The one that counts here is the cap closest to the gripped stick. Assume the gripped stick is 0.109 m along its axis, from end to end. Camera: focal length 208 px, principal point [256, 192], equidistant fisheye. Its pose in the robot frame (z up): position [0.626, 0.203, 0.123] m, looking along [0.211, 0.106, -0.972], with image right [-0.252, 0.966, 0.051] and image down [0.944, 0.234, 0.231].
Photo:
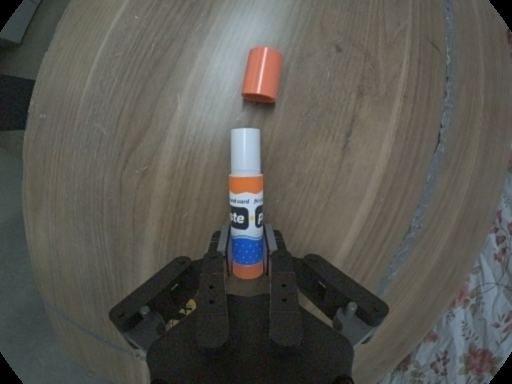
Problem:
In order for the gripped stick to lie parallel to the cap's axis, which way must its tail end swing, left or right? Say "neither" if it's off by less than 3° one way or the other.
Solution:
Left

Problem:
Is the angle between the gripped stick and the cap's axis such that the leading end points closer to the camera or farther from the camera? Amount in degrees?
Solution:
4° farther

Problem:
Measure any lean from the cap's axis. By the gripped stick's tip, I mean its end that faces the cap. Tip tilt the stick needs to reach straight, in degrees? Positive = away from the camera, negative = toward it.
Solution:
-4°

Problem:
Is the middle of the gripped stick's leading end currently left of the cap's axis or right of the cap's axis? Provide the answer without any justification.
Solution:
Left

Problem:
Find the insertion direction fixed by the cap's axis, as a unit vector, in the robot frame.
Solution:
[-1.00, -0.09, 0.00]

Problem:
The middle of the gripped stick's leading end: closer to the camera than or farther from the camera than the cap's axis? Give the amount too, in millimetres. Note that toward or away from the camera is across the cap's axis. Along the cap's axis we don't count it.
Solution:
Can't tell exactly from this view: probably between 6.0 mm closer and 8.0 mm farther. A closer look or another angle would help.

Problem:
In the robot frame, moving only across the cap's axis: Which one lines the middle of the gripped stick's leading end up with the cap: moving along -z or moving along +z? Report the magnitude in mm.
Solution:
Unclear from this view: probably between 2.0 mm -z and 12.0 mm +z. I'd look again from closer, or from another side.

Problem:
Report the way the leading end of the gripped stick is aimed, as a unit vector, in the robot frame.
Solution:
[-0.96, -0.26, -0.07]
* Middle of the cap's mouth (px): [258, 98]
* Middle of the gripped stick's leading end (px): [245, 130]
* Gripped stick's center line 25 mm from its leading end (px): [245, 165]
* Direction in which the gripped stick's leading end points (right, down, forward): [-0.01, -0.99, -0.17]

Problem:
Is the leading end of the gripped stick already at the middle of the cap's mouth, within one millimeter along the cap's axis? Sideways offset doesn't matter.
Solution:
No
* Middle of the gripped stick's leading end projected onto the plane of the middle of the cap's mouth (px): [250, 96]
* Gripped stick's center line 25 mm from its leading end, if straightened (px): [239, 164]
